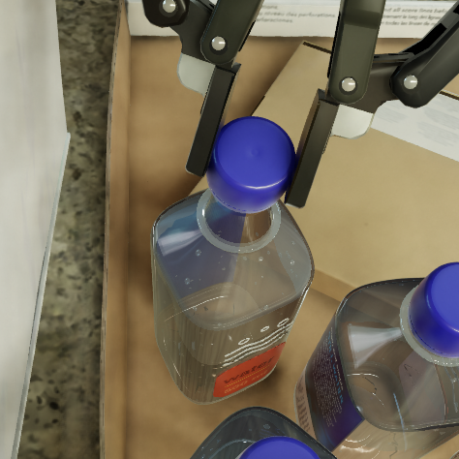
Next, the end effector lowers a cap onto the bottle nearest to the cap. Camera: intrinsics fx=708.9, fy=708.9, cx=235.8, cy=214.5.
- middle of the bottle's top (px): (243, 189)
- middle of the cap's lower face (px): (245, 176)
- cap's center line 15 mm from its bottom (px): (251, 160)
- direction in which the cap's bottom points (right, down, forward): [-0.12, 0.33, 0.94]
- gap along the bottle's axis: 4 mm
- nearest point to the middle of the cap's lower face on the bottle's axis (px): (244, 183)
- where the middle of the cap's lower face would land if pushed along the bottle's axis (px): (244, 183)
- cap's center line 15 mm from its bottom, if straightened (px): (250, 153)

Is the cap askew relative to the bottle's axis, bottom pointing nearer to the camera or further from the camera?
further

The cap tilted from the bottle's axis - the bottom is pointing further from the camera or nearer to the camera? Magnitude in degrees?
9.8° further

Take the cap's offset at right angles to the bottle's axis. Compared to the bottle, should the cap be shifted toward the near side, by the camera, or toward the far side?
Toward the near side, 3 mm.

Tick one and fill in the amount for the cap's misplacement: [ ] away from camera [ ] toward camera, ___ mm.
Away from camera, 3 mm

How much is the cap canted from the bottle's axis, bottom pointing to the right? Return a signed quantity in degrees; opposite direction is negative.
-3.7

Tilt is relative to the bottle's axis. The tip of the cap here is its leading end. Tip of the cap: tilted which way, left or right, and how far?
3.7° to the left
